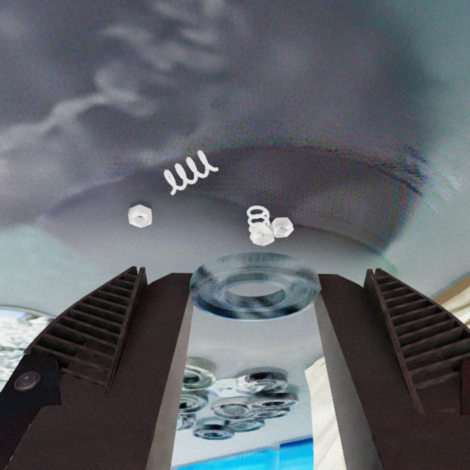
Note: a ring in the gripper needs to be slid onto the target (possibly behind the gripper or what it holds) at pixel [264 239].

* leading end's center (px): [254, 284]
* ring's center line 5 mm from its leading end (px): [254, 296]
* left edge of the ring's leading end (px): [191, 287]
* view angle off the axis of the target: 49°
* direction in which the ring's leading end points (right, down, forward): [0.00, -0.84, 0.55]
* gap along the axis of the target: 23.1 mm
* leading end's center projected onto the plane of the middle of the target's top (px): [248, 237]
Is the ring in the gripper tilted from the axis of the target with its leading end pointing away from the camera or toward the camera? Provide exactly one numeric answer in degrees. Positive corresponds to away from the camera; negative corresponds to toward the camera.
-8
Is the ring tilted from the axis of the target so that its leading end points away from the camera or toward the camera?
toward
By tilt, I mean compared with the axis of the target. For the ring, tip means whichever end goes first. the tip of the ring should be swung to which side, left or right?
left
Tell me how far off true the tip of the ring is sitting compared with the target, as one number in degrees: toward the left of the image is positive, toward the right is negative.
-4°
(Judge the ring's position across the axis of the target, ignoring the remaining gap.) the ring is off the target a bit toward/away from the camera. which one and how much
toward, 1.9 mm
